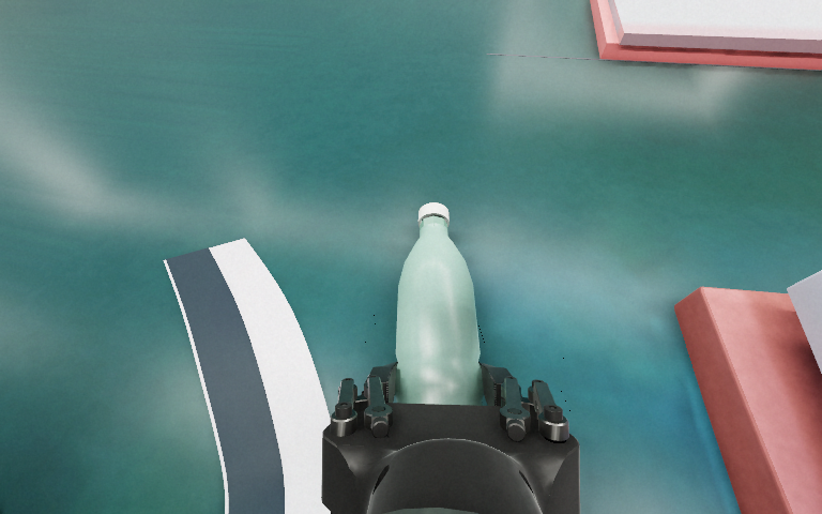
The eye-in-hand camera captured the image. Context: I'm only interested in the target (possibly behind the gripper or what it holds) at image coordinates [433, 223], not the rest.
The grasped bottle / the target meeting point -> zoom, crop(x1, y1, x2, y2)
crop(360, 170, 500, 310)
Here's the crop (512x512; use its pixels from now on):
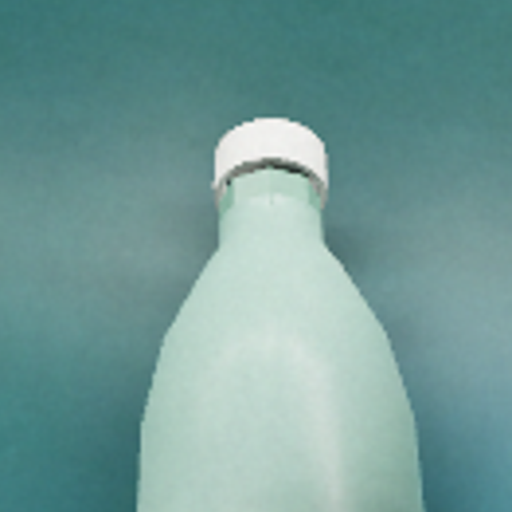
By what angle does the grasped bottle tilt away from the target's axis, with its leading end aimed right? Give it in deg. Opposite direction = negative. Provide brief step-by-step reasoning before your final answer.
Leading end at (269, 200)
50 mm back along its center line: (275, 376)
If it were straight, that would be at (269, 368)
The difference has a component of 6.0 px right
At about 4.43 px/mm, that's 6.0 / 4.43 = 1.4 mm
Its back end leans asin(1.4 / 50) = 2° that way, so its leading end points left
Answer: -2
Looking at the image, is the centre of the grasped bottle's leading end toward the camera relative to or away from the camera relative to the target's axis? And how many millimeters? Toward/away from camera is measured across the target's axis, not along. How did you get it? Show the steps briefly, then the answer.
Leading end at (269, 200), target at (270, 197)
Gap along the axis ≈ 14.8 mm
Pushed straight in, it lands at (269, 156)
Its miss has a component of 40.5 px toward the camera
Scale that way ≈ 2.61 px/mm
Offset = 40.5 / 2.61 = 15.5 mm
Answer: toward, 15.5 mm
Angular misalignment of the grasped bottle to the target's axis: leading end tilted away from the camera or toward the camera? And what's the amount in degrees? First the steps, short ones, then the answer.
Leading end at (269, 200)
50 mm back along its center line: (275, 376)
If it were straight, that would be at (269, 368)
The difference has a component of 8.9 px away from the camera
At about 2.42 px/mm, that's 8.9 / 2.42 = 3.7 mm
Its back end leans asin(3.7 / 50) = 4° that way, so its leading end points toward the camera
Answer: toward, 4°
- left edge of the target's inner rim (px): (220, 197)
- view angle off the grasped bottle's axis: 53°
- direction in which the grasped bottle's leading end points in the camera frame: [0.01, -0.85, 0.52]
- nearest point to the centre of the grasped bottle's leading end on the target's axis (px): (270, 239)
